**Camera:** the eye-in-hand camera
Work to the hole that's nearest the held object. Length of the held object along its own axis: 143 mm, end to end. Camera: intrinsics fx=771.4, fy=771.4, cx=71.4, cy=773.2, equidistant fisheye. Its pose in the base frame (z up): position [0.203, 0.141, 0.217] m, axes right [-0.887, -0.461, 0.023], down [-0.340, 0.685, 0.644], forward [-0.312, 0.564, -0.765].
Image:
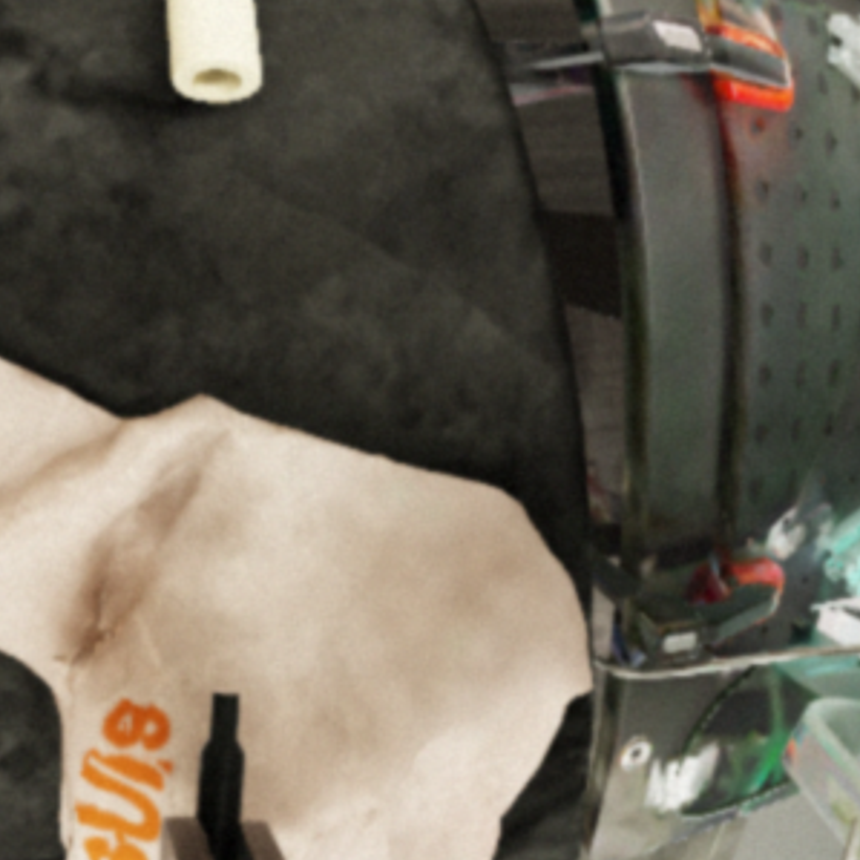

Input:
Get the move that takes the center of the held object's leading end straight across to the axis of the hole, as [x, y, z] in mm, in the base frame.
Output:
[-2.2, 1.4, -5.7]
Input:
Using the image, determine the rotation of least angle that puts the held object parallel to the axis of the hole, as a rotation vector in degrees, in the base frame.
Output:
[-2, -2, 1]
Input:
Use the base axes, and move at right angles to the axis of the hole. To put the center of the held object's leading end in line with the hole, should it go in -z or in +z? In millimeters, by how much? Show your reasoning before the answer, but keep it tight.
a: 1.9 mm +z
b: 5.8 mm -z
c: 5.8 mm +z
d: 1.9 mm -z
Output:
Move right ≈ -0.1 mm, along [-0.83, -0.52, 0.20]
Move away from the camera ≈ 6.3 mm, along [-0.36, 0.22, -0.91]
z: -0.1 × 0.2 + 6.3 × -0.91 = -5.8 mm
=> b
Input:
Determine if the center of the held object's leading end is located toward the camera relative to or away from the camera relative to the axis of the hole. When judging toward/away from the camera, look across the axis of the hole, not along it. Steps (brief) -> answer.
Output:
Leading end at (226, 691), hole at (216, 81)
Gap along the axis ≈ 140.8 mm
Pushed straight in, it lands at (216, 67)
Its miss has a component of 13.8 px toward the camera
Scale that way ≈ 2.2 px/mm
Offset = 13.8 / 2.2 = 6.3 mm
=> Toward
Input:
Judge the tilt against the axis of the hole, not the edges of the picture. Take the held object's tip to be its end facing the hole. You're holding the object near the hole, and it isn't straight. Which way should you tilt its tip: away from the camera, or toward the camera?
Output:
toward
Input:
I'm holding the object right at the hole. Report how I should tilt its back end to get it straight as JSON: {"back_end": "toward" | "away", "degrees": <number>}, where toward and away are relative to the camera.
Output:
{"back_end": "away", "degrees": 3}
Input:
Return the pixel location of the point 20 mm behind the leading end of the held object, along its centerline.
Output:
(220, 783)
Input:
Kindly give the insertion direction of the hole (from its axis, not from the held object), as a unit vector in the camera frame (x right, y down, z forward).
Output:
[-0.01, -0.95, -0.32]
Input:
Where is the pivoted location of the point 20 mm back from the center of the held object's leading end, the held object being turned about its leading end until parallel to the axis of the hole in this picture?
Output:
(221, 781)
